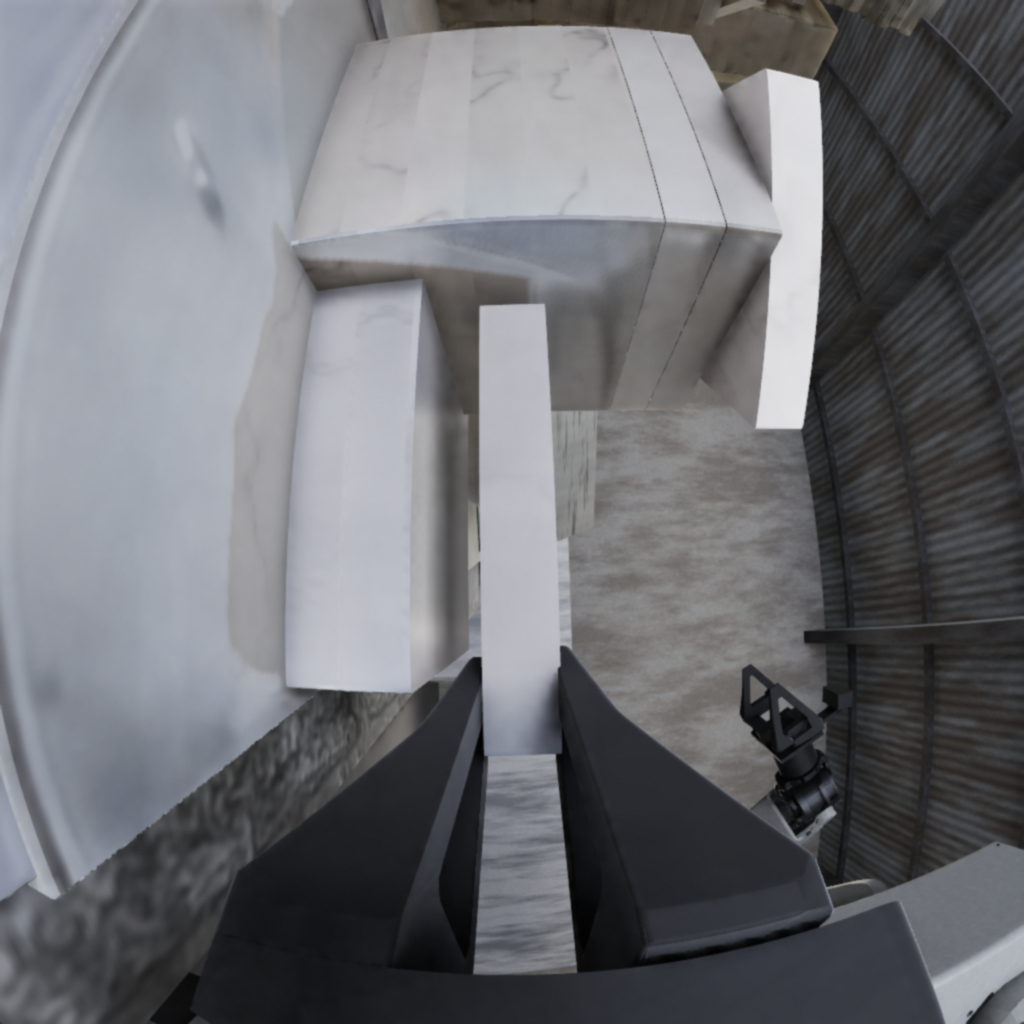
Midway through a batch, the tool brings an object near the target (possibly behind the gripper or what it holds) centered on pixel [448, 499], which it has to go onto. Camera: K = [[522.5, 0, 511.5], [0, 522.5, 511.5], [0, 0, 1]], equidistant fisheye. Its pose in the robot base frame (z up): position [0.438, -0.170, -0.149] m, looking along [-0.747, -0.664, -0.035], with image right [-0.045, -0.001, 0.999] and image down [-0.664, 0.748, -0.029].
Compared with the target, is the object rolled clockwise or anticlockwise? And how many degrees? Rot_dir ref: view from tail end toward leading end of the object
Clockwise, 1°

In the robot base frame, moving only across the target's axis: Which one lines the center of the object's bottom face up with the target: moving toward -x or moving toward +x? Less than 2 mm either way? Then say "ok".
+x

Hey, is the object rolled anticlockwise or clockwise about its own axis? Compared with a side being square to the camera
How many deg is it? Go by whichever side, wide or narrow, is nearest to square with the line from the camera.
Clockwise, 8°

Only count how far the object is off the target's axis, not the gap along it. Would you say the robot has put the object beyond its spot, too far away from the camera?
No

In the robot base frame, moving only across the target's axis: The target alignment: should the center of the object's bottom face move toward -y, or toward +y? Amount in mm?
-y, 13 mm

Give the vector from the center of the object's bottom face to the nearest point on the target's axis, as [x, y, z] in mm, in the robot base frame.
[3.0, -12.8, 0.0]

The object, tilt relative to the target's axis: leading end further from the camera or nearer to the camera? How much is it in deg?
Nearer, 1°

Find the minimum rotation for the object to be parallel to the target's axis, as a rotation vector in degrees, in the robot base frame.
[0, 1, 0]

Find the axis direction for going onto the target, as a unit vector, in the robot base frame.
[0.00, 0.00, -1.00]

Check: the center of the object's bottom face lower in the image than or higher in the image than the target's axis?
Lower

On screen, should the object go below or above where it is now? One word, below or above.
above
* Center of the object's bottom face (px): (494, 537)
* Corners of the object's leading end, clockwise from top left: (478, 287), (499, 433), (504, 684), (484, 757)
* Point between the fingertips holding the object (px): (520, 672)
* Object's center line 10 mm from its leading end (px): (528, 536)
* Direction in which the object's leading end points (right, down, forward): [-1.00, 0.03, 0.02]
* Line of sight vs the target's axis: 81°
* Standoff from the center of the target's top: 14 mm
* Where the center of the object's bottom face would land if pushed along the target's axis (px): (446, 538)
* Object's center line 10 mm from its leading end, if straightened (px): (528, 536)
